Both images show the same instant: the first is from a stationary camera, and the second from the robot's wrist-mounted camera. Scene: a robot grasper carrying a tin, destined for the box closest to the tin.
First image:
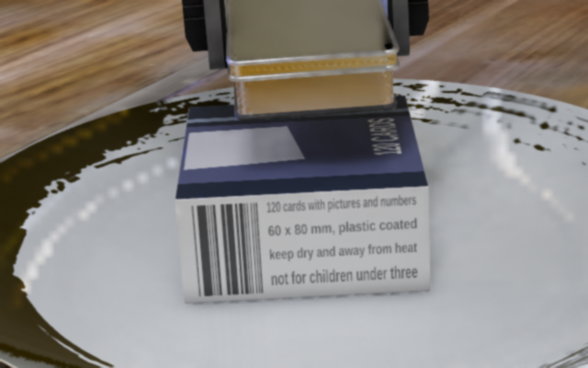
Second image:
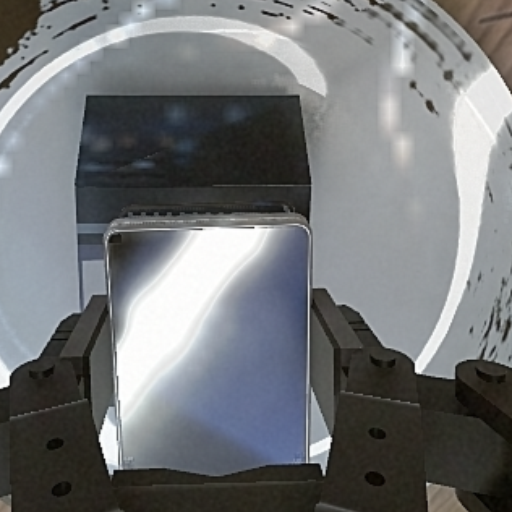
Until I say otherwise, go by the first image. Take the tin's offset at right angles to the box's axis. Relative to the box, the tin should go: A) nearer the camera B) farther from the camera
A
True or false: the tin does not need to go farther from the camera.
True
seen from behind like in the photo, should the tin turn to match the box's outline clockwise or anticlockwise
clockwise
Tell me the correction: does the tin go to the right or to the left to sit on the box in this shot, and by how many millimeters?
To the left, 4.7 millimeters
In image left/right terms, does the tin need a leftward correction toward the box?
Yes
